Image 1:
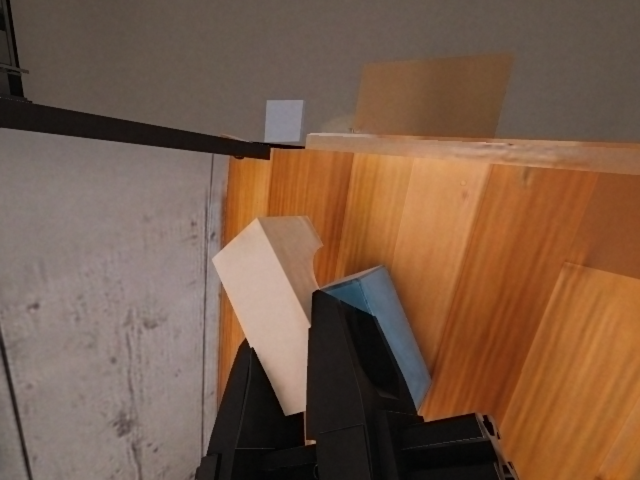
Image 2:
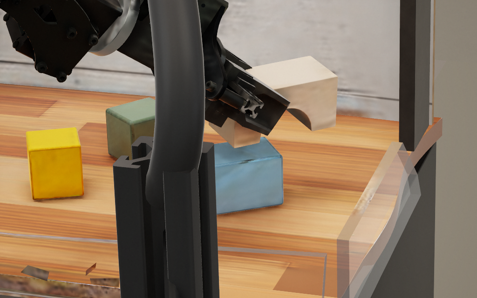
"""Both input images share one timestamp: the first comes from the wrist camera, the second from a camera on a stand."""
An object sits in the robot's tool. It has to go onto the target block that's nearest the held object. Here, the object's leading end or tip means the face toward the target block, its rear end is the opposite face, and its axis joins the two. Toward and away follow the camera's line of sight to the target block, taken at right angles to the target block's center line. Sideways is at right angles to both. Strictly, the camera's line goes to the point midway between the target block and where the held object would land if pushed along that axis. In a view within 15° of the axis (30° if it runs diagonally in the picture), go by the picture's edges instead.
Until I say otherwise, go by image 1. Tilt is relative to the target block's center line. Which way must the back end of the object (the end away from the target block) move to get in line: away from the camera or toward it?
Away from the camera
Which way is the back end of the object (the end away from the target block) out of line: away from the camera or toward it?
Toward it
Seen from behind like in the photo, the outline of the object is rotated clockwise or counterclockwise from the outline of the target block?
counterclockwise
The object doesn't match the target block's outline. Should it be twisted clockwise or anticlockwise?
clockwise
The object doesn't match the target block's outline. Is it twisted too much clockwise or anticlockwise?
anticlockwise
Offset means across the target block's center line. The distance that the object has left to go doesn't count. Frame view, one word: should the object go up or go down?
down
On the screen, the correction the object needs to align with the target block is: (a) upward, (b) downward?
(b) downward
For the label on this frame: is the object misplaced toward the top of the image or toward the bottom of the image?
Top
